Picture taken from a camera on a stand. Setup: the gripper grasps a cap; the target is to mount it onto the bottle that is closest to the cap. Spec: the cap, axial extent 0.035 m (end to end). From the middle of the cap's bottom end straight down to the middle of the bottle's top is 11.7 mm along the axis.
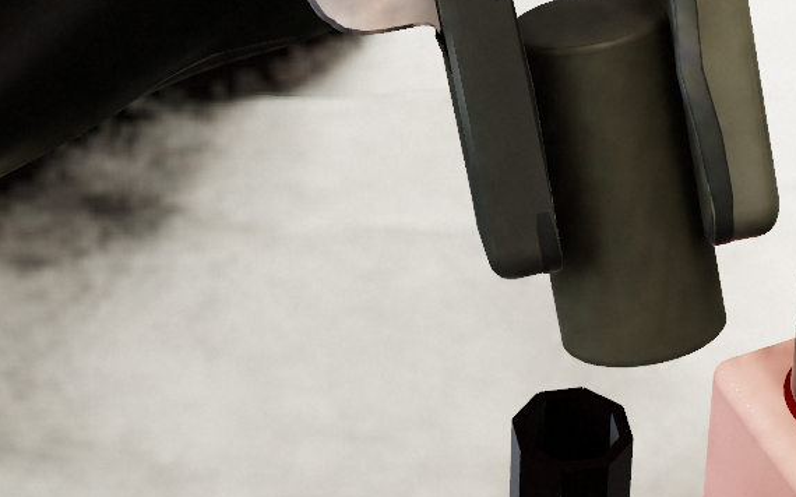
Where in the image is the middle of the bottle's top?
(572, 428)
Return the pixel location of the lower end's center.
(644, 331)
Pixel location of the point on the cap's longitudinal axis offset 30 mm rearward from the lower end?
(595, 60)
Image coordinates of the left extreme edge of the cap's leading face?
(562, 342)
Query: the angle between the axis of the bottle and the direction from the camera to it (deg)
44.7 degrees
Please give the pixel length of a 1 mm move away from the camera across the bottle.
6.8
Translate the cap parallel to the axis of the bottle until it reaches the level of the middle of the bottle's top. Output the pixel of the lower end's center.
(639, 412)
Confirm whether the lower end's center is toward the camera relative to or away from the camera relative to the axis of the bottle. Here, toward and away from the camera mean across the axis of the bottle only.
away
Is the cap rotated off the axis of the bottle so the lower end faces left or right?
right
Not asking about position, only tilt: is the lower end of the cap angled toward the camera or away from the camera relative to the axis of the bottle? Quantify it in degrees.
toward, 18.3 degrees
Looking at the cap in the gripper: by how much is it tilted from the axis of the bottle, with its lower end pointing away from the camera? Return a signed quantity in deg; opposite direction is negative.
-18.3
